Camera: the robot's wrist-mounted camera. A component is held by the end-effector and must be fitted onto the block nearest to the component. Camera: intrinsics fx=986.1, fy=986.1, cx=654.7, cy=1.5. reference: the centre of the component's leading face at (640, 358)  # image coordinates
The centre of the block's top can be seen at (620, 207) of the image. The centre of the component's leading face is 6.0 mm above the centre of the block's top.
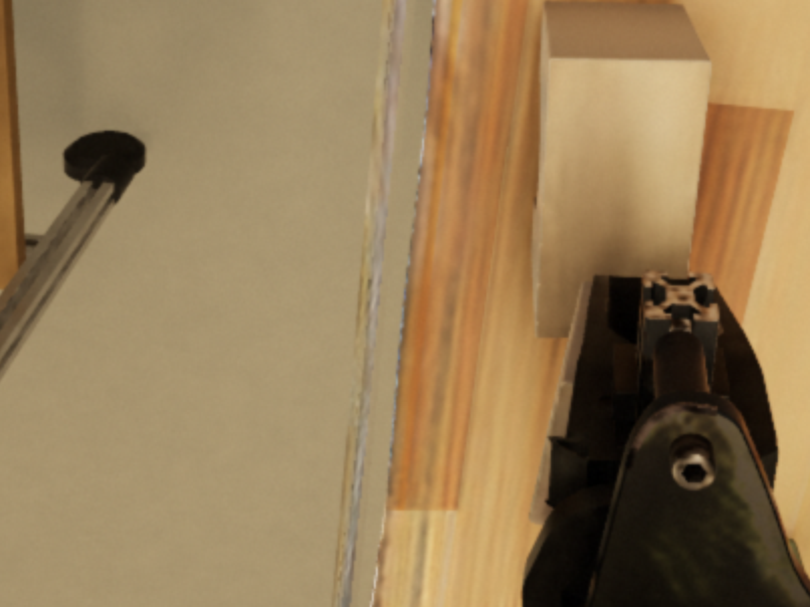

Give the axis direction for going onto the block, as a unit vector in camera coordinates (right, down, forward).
[-0.15, -0.36, 0.92]
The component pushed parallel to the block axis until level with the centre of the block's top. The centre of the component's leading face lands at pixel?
(636, 338)
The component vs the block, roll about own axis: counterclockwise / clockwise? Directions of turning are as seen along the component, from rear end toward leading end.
clockwise
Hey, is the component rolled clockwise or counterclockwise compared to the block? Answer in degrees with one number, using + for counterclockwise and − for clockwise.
-8
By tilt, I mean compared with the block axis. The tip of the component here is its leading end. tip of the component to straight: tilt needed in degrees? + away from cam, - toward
-5°
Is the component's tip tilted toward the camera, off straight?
No.
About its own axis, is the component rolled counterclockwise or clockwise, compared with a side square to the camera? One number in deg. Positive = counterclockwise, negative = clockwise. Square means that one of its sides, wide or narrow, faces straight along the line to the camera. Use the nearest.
-9
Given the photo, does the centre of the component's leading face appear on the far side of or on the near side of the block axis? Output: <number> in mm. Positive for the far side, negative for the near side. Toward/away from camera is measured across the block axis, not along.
30.7
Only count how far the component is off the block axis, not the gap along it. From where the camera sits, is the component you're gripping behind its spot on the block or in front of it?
Behind
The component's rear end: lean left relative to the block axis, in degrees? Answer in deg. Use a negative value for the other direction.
10
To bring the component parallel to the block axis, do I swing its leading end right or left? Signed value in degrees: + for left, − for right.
10
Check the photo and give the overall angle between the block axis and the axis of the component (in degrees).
11
